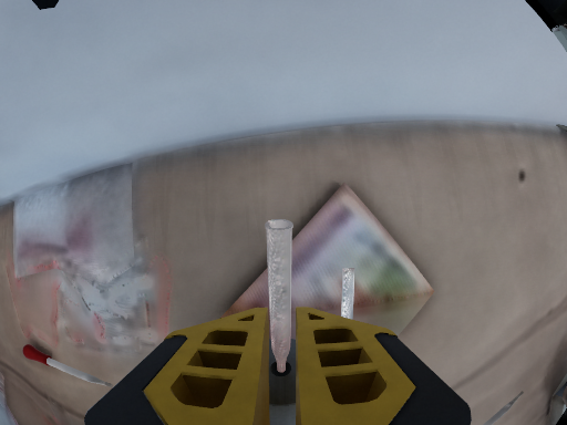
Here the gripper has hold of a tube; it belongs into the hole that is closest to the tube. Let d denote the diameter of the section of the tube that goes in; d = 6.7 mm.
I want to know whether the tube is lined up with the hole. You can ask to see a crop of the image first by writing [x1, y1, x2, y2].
[220, 305, 340, 425]
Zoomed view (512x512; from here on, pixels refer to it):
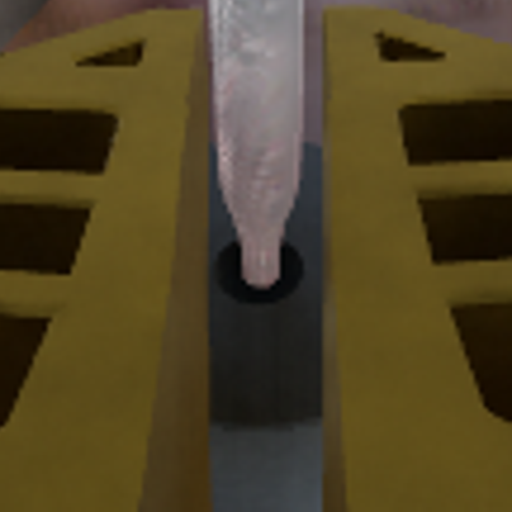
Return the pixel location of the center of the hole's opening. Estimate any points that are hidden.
[258, 269]
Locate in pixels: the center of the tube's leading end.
[261, 272]
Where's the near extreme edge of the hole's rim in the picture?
[259, 305]
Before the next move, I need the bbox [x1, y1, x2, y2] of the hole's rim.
[213, 234, 304, 304]
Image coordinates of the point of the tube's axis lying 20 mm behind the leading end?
[258, 133]
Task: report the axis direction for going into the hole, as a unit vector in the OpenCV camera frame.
[0.00, 0.93, 0.36]
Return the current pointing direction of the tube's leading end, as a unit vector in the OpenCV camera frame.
[0.00, 0.94, 0.35]
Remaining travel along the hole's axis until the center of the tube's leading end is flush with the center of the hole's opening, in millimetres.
3 mm
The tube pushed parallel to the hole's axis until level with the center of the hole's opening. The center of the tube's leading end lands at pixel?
[261, 287]
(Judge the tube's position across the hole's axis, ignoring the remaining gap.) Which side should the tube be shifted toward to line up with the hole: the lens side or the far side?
the far side
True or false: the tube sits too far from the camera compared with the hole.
False
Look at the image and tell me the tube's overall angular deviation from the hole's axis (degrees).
0
